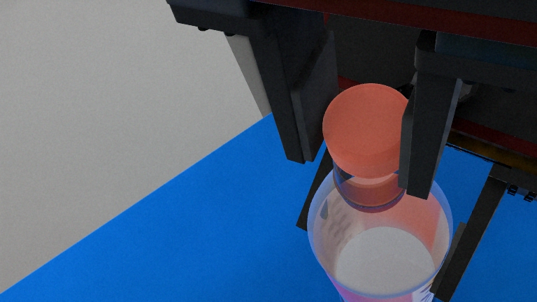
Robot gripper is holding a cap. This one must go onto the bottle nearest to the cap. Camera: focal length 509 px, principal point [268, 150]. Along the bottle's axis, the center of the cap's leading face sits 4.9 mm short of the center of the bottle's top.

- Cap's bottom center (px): [370, 139]
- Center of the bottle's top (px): [368, 155]
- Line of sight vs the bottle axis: 28°
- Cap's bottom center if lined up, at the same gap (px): [367, 149]
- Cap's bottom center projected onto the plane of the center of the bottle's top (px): [371, 146]
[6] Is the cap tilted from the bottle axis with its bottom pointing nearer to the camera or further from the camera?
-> Further
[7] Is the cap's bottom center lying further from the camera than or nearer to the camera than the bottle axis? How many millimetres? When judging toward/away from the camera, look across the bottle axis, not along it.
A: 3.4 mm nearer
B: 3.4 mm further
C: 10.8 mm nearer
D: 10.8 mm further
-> B
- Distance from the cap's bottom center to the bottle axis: 3.8 mm
